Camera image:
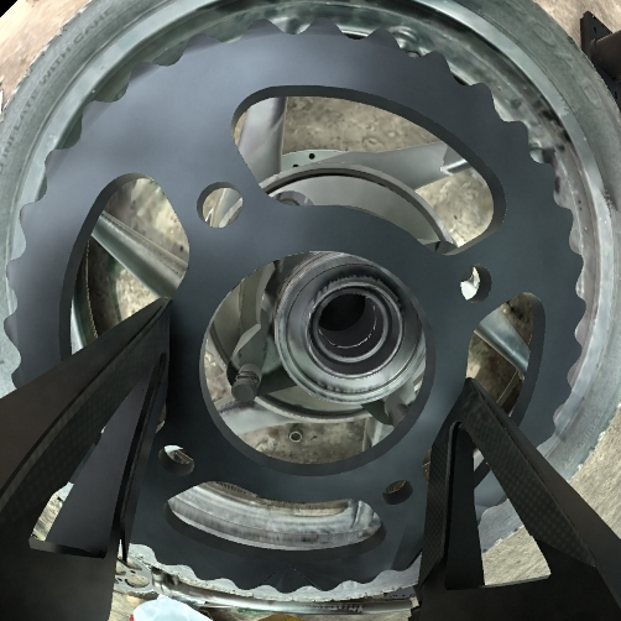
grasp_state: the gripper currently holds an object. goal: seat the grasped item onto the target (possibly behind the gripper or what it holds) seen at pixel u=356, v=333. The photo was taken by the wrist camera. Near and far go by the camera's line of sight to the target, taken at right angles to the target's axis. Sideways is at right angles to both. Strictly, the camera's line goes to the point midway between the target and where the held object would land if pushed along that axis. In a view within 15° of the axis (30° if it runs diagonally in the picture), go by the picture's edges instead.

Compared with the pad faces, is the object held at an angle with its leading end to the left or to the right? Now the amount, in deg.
0°
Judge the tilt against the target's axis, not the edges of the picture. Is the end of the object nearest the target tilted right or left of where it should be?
left
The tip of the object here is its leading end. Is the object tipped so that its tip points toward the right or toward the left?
Its tip points toward the left.
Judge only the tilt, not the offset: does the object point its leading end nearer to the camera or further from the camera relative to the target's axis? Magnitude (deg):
further, 1°
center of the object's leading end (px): (320, 369)
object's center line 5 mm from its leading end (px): (322, 376)
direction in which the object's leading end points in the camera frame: [-0.18, -0.23, 0.96]
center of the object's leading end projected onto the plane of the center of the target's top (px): (315, 339)
